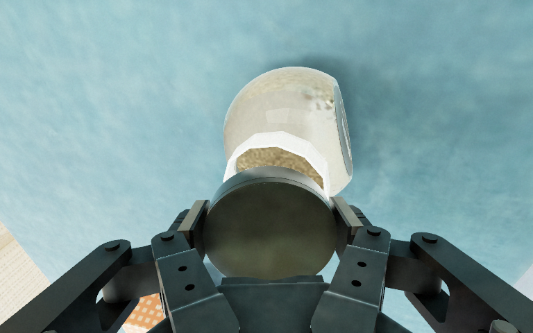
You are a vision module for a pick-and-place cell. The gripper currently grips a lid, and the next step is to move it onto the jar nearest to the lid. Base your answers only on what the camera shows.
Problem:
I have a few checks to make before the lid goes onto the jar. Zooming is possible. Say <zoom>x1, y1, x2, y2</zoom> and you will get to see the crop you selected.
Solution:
<zoom>150, 100, 380, 330</zoom>
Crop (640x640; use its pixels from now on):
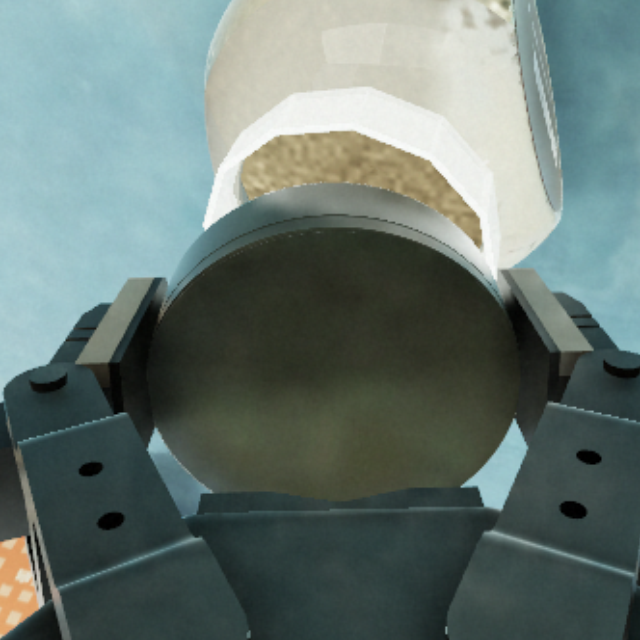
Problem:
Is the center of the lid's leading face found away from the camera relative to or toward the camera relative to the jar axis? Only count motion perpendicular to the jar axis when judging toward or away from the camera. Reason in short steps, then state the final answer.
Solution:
Leading end at (332, 334), jar at (344, 252)
Gap along the axis ≈ 11.3 mm
Pushed straight on, it lands at (345, 295)
Its miss has a component of 40.5 px away from the camera
Scale that way ≈ 3.69 px/mm
Offset = 40.5 / 3.69 = 11.0 mm
Answer: Away
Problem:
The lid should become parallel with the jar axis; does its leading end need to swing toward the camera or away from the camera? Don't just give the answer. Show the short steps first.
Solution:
Leading end at (332, 334)
10 mm back along its center line: (333, 368)
If it were straight, that would be at (319, 373)
The difference has a component of 8.0 px toward the camera
At about 3.65 px/mm, that's 8.0 / 3.65 = 2.2 mm
Its tail end leans asin(2.2 / 10) = 13° that way, so its leading end points away from the camera
Answer: Toward
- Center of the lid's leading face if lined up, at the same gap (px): (331, 290)
